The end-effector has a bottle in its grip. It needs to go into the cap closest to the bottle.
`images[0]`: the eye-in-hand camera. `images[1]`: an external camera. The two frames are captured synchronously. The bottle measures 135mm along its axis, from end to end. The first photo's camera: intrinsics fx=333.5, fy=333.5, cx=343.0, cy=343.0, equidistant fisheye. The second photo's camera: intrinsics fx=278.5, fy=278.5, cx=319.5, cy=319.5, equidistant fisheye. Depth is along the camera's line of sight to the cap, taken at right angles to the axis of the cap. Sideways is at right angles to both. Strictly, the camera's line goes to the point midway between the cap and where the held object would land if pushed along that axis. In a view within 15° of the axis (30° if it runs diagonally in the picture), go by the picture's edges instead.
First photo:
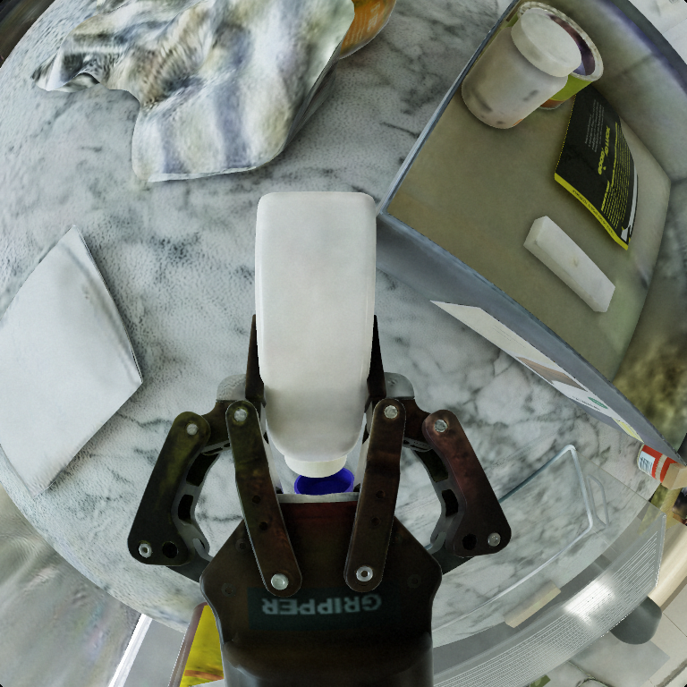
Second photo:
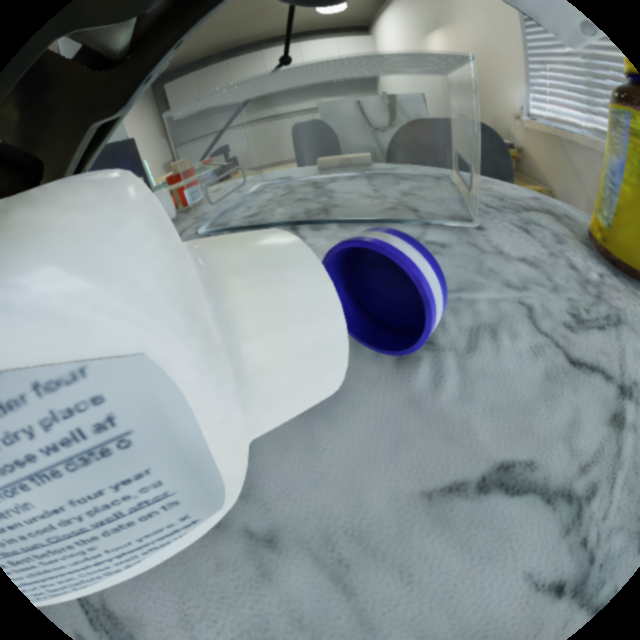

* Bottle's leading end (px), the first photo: [315, 455]
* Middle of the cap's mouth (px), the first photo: [323, 482]
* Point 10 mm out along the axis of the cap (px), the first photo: [321, 469]
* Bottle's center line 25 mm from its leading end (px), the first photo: [315, 420]
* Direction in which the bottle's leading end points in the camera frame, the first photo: [-0.04, 0.91, 0.41]
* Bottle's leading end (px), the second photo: [286, 316]
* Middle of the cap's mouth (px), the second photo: [371, 302]
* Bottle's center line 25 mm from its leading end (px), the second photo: [164, 362]
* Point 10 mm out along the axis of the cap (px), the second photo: [351, 320]
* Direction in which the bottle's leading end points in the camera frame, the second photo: [0.77, -0.31, 0.56]
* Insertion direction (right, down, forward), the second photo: [0.65, -0.54, 0.54]
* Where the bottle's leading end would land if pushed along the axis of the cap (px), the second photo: [370, 253]
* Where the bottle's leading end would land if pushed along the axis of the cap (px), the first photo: [324, 497]

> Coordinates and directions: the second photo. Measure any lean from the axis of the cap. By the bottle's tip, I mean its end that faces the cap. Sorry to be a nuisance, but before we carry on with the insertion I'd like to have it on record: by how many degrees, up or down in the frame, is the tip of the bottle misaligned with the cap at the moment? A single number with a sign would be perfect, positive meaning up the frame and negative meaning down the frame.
-15°

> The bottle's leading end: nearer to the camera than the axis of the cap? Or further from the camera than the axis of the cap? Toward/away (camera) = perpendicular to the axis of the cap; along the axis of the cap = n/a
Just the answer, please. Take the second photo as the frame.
Nearer

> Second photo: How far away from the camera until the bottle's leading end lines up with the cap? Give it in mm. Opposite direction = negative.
12
